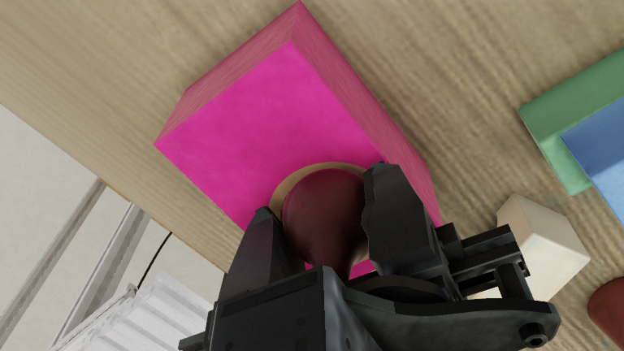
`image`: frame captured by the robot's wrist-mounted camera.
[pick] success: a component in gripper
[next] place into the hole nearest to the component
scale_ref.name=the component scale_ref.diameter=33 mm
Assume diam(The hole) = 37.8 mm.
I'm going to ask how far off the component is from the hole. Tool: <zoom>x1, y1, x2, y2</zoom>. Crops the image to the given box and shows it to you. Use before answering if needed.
<zoom>230, 50, 460, 280</zoom>
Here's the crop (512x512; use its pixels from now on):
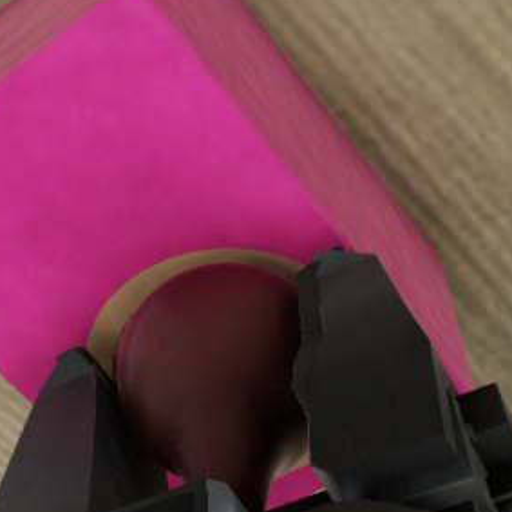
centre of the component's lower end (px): [228, 339]
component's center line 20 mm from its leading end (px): [228, 420]
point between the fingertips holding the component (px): [225, 351]
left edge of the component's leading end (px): [132, 338]
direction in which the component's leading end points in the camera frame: [0.03, -0.53, 0.85]
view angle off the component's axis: 34.7 degrees
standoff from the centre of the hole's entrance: 3 mm
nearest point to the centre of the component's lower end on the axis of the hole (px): [229, 384]
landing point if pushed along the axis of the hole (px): [228, 328]
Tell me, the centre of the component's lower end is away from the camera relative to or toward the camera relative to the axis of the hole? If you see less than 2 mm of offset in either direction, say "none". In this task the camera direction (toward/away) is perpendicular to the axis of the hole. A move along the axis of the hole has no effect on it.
toward
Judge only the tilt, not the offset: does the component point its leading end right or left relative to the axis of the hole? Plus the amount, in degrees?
left, 0.6 degrees
